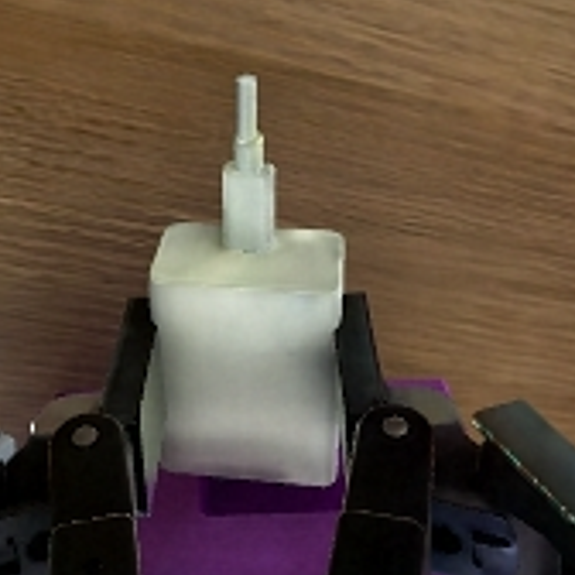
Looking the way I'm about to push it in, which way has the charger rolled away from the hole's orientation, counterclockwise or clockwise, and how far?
Clockwise, 10°.

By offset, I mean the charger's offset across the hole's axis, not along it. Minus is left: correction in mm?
6.9 mm

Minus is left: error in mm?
-6.9 mm

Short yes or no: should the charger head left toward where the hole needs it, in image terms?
No

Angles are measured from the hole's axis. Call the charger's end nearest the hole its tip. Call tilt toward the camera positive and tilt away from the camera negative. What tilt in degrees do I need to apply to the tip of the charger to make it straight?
+13°

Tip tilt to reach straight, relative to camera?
13° toward the camera.

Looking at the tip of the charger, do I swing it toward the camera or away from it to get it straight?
Toward

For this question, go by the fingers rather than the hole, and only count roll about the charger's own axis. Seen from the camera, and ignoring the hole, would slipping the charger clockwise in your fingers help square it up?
No

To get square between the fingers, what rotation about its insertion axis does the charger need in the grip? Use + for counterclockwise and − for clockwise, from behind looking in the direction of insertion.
6°
